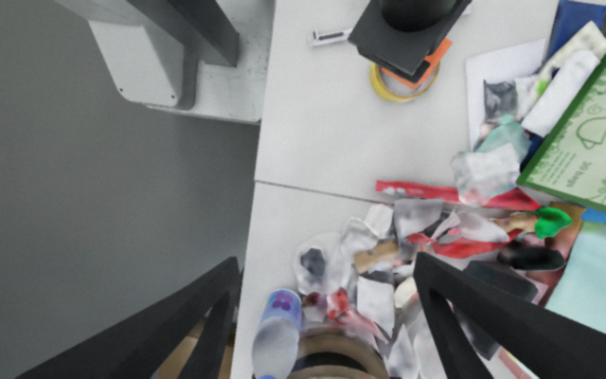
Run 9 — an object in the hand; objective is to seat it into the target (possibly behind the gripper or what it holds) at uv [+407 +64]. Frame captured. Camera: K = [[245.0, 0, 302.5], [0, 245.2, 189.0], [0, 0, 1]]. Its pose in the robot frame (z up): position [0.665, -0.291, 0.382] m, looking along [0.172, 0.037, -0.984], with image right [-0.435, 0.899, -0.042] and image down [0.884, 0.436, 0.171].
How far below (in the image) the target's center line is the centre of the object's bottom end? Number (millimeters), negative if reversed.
0.9
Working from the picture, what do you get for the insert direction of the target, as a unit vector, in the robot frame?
[0.00, 0.00, -1.00]
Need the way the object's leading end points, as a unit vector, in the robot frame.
[-0.07, 0.12, -0.99]
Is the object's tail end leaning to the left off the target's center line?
Yes
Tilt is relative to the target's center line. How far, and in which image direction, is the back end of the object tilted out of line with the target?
8° to the left
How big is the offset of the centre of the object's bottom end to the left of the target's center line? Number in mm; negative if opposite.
1.3
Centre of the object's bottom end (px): (408,63)
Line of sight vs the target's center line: 25°
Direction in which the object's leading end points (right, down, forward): [0.18, -0.18, 0.97]
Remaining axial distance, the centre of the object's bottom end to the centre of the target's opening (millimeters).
Can't tell exactly from this far: about 0 to 23 mm. A closer look would settle it.
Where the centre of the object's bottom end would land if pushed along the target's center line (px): (406,65)
